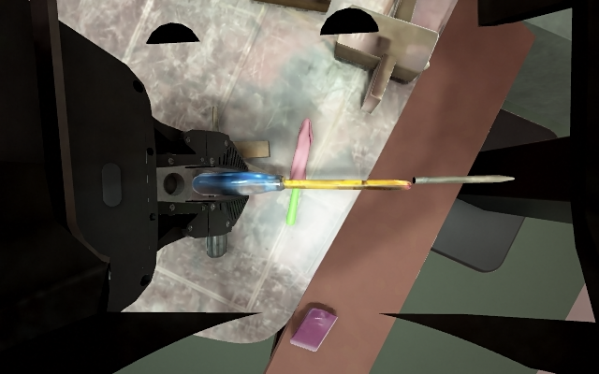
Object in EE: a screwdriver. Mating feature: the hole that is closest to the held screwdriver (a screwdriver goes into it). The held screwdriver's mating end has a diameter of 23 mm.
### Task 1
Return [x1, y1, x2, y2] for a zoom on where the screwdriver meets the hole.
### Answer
[140, 110, 290, 260]
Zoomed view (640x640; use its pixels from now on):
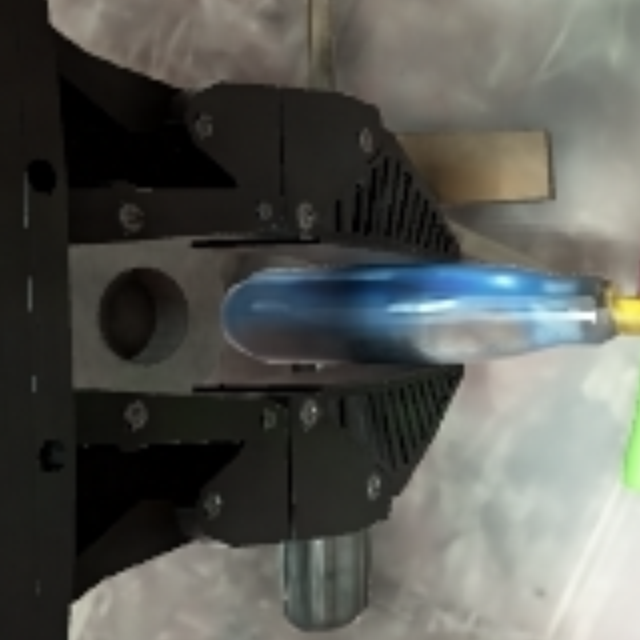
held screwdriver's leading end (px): [237, 316]
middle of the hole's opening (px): [146, 316]
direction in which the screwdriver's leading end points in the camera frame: [-0.99, 0.01, 0.13]
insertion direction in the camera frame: [-0.96, -0.01, 0.28]
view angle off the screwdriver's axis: 54°
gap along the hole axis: 26 mm
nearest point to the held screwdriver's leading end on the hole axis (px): [227, 316]
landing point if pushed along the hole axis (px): [156, 316]
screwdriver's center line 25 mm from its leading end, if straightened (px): [320, 317]

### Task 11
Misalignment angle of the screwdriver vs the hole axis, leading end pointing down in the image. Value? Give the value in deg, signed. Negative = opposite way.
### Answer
1

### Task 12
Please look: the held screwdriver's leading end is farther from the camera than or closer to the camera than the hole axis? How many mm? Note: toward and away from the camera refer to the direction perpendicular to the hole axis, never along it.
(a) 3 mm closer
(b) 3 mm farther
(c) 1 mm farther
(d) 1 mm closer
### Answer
b

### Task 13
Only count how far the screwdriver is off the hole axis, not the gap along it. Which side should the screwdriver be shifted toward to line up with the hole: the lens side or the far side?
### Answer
the lens side

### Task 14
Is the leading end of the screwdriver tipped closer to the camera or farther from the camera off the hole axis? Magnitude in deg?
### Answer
9° closer

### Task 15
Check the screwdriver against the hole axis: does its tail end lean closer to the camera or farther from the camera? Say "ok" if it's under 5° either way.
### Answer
farther
